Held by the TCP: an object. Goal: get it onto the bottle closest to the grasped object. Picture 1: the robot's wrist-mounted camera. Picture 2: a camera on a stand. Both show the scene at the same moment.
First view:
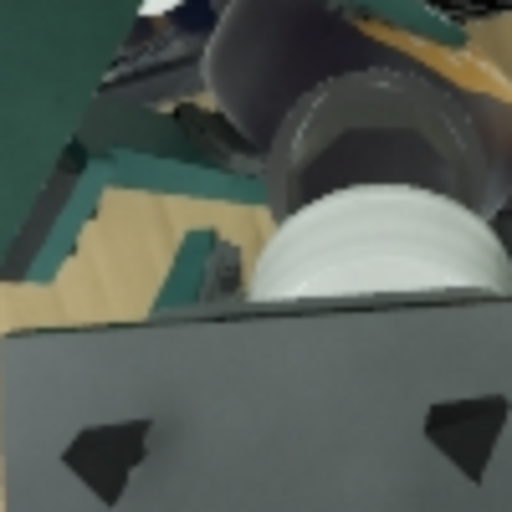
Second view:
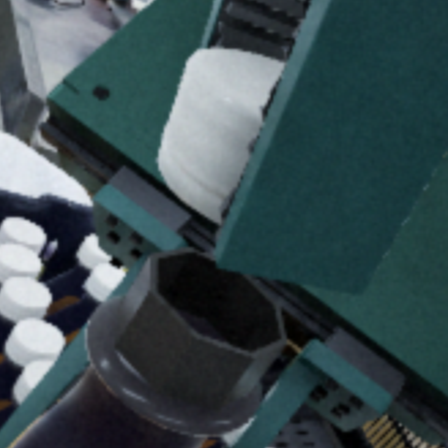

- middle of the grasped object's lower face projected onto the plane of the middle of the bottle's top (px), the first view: [381, 243]
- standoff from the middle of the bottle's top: 24.0 mm
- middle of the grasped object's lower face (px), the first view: [383, 301]
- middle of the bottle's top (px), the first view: [380, 210]
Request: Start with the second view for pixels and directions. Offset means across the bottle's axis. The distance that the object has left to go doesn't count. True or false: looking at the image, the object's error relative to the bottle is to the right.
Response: False
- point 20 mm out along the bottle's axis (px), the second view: [274, 220]
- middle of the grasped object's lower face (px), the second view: [260, 191]
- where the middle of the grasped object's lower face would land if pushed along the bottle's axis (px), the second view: [196, 289]
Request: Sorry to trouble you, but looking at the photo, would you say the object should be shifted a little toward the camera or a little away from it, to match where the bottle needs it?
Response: away
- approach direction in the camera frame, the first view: [-0.04, -0.16, 0.99]
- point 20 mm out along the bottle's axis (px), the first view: [381, 254]
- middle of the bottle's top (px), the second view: [221, 299]
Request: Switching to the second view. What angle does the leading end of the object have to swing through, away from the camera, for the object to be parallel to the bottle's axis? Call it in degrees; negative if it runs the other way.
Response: -4
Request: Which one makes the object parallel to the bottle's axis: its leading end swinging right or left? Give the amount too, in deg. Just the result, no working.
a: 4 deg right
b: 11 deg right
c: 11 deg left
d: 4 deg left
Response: c
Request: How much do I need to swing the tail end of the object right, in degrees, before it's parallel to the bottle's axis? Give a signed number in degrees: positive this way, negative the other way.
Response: 11
